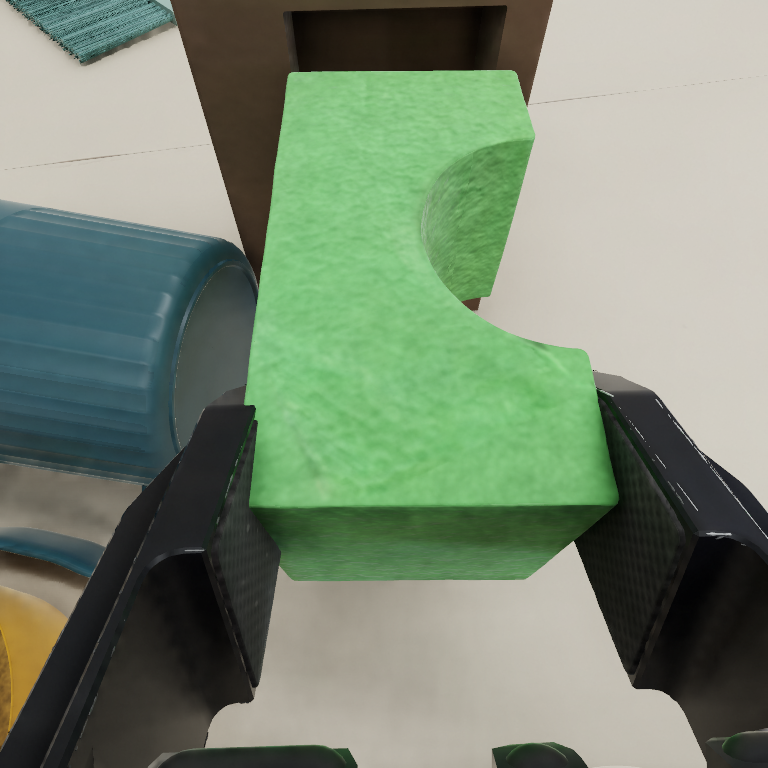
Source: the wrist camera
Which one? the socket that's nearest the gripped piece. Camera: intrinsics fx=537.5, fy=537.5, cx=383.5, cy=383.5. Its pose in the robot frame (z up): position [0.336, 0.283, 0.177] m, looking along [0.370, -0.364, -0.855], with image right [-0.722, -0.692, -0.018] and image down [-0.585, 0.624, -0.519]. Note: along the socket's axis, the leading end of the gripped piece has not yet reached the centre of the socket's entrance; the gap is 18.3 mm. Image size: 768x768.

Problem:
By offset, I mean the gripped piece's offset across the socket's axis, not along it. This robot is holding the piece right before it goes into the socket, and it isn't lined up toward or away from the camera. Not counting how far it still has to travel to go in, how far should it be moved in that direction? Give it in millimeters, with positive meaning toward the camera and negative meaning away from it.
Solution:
+3.4 mm
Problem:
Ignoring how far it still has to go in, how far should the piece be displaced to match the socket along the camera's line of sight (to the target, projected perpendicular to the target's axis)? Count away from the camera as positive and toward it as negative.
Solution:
-3.4 mm
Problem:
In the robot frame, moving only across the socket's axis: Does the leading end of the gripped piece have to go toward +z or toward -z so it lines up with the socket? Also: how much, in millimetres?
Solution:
+z, 3.4 mm
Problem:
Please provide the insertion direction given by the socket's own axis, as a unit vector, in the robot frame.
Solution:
[0.74, -0.67, 0.00]
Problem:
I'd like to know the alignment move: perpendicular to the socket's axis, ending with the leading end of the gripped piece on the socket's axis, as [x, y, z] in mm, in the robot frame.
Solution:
[0.0, 0.0, 3.4]
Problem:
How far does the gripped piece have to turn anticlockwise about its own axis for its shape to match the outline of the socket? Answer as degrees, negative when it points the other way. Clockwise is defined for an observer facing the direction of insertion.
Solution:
0
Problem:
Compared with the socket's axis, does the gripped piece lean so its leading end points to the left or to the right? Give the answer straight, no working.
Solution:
Right
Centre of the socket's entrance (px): (393, 111)
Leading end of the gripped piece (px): (399, 165)
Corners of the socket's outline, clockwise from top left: (282, 11), (507, 5), (475, 184), (307, 191)
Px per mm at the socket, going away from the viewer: 3.5
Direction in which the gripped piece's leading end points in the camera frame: [-0.01, -0.86, 0.52]
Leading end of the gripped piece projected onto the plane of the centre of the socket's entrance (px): (393, 123)
